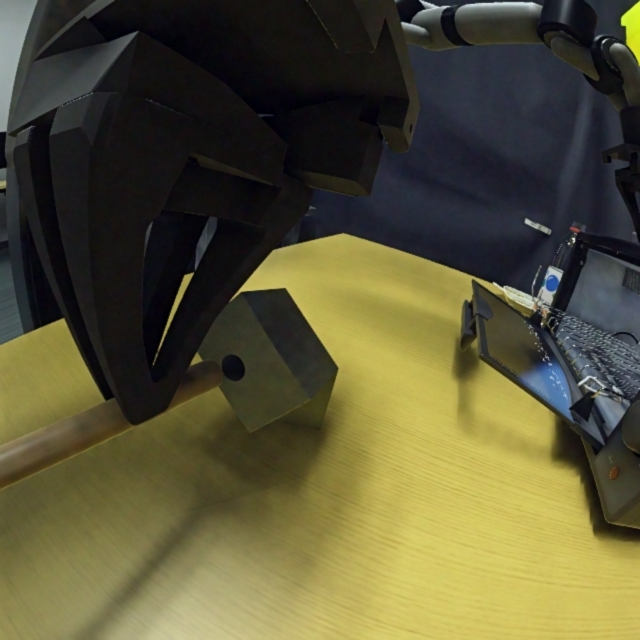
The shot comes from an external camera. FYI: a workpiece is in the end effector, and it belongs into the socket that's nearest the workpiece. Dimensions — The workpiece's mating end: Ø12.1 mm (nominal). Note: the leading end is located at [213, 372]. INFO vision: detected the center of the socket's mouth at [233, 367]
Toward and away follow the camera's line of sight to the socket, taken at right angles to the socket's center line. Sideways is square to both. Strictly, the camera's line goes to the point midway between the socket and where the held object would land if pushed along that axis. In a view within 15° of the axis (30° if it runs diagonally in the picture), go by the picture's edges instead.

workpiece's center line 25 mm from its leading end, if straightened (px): [173, 391]
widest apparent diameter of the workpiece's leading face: 29 px
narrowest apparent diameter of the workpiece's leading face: 21 px
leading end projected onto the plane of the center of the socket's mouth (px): [233, 362]
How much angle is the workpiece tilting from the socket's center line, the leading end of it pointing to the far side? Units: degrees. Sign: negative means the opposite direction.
-1
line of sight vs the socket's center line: 36 degrees
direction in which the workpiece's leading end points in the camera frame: [0.31, -0.13, 0.94]
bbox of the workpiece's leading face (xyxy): [202, 358, 225, 385]
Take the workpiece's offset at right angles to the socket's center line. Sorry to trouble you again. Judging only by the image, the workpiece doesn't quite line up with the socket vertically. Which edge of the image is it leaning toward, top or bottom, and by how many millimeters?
Top, 1.8 mm
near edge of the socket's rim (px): [243, 363]
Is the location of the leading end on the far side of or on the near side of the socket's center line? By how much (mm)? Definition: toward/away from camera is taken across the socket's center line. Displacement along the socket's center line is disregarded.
1.7 mm to the near side
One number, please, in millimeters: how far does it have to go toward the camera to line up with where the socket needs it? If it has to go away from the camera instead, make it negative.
-1.7 mm
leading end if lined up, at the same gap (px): [212, 377]
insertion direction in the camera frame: [0.29, -0.13, 0.95]
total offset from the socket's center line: 2.5 mm
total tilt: 1 degree
